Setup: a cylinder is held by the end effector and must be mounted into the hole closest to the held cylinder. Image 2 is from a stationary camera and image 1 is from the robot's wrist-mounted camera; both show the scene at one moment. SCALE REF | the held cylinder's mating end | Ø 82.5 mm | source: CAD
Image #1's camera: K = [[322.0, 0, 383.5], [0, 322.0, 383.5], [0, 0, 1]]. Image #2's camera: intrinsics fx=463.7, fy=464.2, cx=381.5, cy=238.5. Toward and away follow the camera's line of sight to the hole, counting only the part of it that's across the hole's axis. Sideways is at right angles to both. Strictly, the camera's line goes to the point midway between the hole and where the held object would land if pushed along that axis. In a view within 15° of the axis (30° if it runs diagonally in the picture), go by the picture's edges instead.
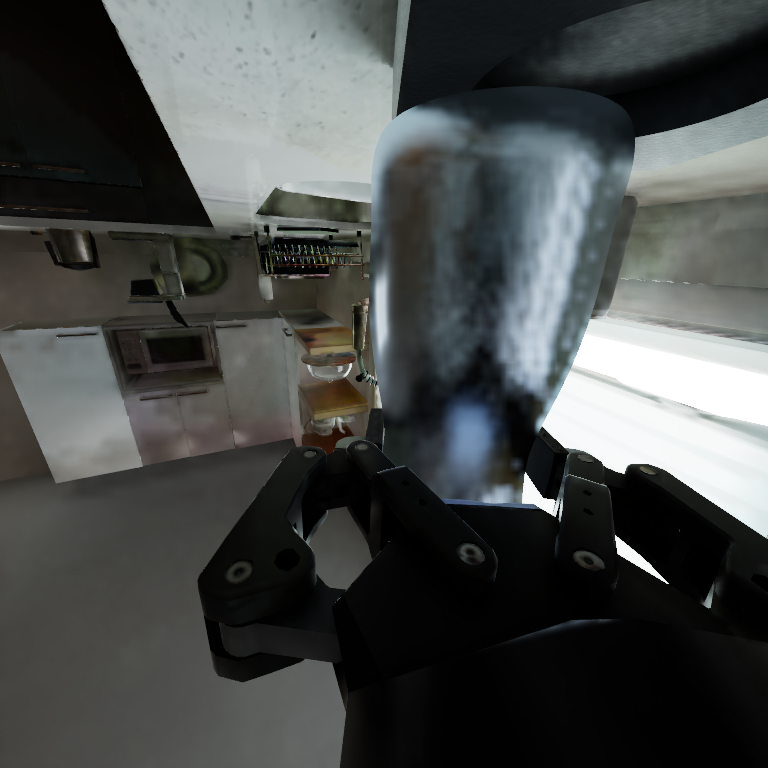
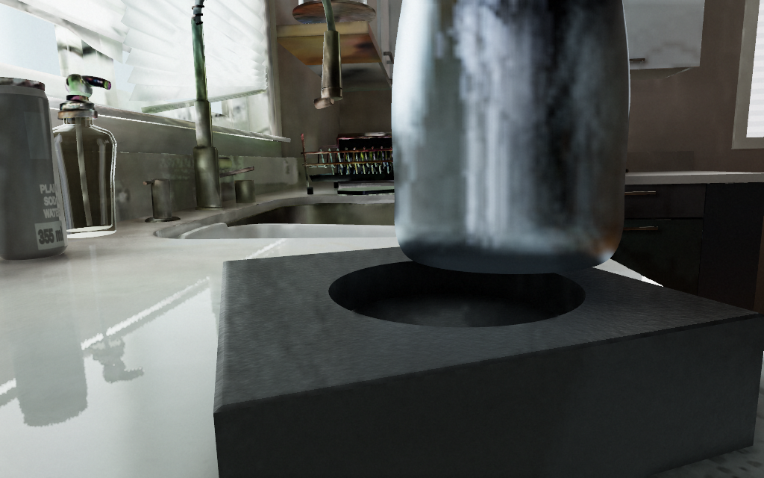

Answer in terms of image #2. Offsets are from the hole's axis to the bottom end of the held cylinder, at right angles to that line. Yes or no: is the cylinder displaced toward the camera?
No
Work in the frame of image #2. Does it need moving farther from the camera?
No.
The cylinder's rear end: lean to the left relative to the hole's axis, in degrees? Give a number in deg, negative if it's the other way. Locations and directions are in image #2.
0
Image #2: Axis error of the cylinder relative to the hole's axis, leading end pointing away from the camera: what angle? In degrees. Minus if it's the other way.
-2
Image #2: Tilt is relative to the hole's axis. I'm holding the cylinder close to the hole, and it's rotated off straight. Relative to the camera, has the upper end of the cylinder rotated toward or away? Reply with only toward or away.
away
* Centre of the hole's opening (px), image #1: [613, 98]
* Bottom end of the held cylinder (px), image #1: [495, 134]
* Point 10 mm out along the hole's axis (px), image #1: [603, 140]
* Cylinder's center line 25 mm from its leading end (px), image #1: [483, 217]
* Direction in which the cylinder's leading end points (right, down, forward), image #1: [0.03, -0.92, -0.39]
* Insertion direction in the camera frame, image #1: [0.02, -0.93, -0.37]
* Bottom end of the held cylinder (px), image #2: [502, 255]
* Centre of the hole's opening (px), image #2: [451, 284]
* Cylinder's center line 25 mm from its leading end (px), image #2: [502, 190]
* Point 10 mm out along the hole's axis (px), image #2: [451, 255]
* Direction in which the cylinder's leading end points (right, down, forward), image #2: [0.03, 0.99, 0.13]
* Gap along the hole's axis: 5.1 mm
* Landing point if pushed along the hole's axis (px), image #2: [501, 268]
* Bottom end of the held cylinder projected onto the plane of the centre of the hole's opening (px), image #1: [497, 115]
